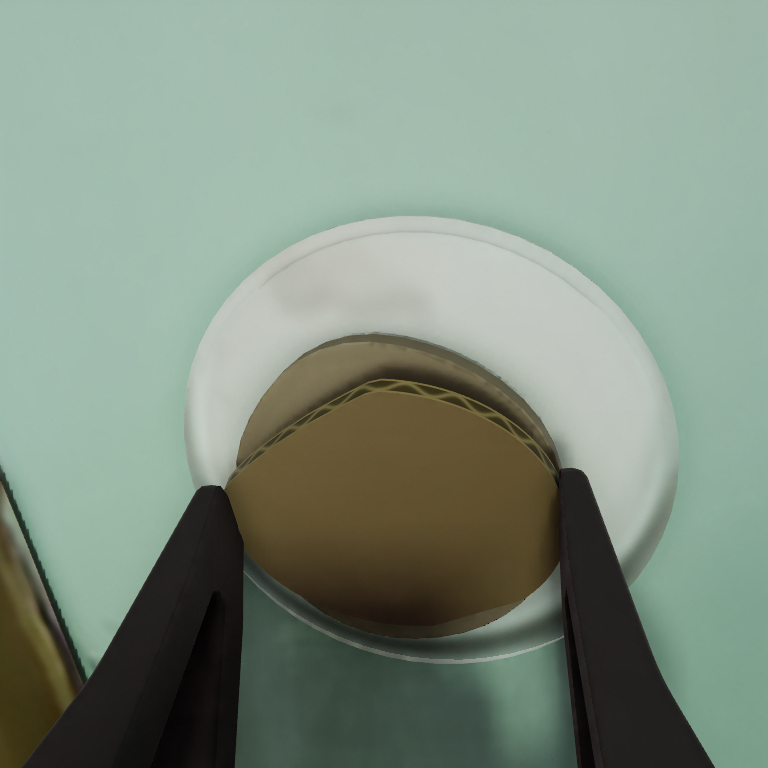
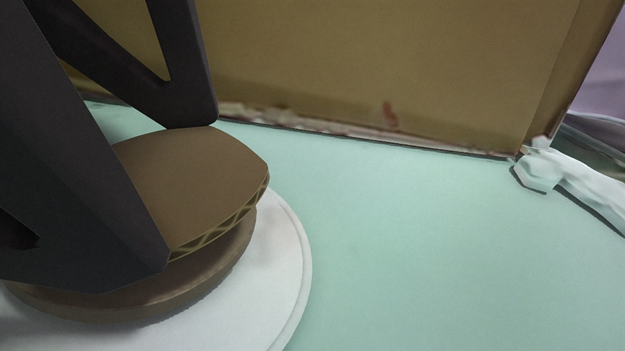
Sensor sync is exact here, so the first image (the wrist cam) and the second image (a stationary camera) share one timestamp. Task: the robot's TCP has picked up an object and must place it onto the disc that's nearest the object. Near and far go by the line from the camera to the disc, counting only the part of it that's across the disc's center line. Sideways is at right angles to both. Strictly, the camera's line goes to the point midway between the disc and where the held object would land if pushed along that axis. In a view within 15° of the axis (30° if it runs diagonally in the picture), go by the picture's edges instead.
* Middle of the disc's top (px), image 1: (396, 498)
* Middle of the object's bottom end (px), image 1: (393, 509)
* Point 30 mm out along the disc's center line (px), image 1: (360, 599)
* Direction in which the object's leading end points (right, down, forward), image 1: [0.14, -0.64, 0.75]
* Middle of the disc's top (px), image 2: (148, 209)
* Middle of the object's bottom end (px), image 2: (159, 184)
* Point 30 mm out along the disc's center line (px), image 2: (144, 99)
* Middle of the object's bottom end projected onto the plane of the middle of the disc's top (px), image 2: (159, 215)
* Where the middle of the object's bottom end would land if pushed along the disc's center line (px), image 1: (403, 481)
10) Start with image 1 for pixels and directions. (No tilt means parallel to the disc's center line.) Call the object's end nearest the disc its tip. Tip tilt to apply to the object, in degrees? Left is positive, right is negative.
-7.4°
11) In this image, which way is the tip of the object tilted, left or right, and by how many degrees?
Left, 7.4 degrees
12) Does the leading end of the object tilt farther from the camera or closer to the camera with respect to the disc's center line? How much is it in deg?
18.6 degrees closer
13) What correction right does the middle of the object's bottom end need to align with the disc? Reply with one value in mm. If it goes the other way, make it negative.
-0.2
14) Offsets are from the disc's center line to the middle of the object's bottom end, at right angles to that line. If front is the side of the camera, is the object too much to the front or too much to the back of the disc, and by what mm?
Too much to the front, 3.5 mm.
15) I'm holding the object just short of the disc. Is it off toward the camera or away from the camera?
It's off toward the camera.
